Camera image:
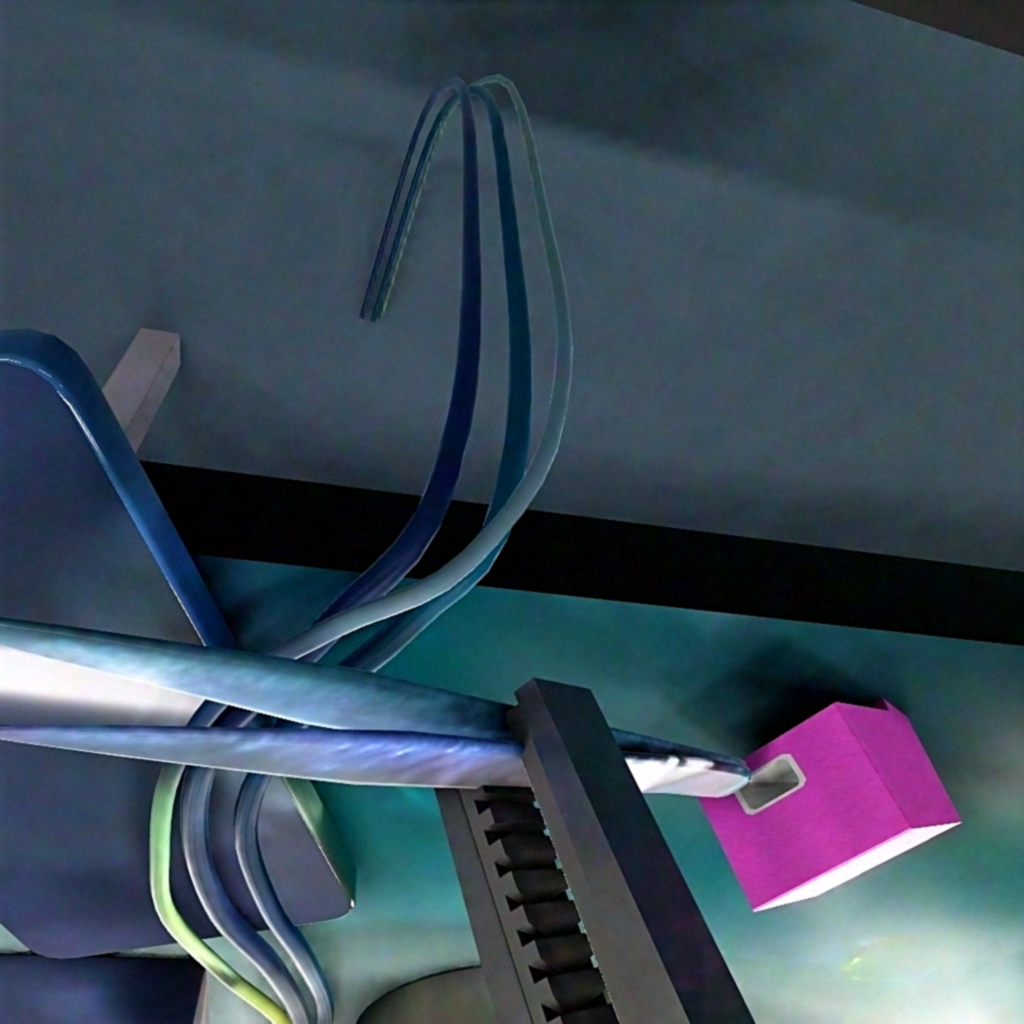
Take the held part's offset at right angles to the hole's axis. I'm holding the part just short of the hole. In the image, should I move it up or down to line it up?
down

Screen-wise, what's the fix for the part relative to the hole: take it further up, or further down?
Take it further down on the screen.

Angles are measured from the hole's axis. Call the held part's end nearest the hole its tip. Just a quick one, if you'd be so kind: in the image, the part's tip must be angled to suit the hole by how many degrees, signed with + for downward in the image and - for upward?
-4°

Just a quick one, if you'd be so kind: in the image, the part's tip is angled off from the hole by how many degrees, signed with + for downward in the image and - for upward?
+4°

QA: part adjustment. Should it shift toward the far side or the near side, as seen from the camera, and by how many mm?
Near side, 4.3 mm

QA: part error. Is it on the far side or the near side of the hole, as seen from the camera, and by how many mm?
Far side, 4.3 mm

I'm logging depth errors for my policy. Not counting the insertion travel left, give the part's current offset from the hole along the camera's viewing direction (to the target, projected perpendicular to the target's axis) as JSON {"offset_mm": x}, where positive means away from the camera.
{"offset_mm": 4.3}

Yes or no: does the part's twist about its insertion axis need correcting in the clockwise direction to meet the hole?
Yes

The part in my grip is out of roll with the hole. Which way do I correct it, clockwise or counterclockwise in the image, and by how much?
Clockwise, by 3°.
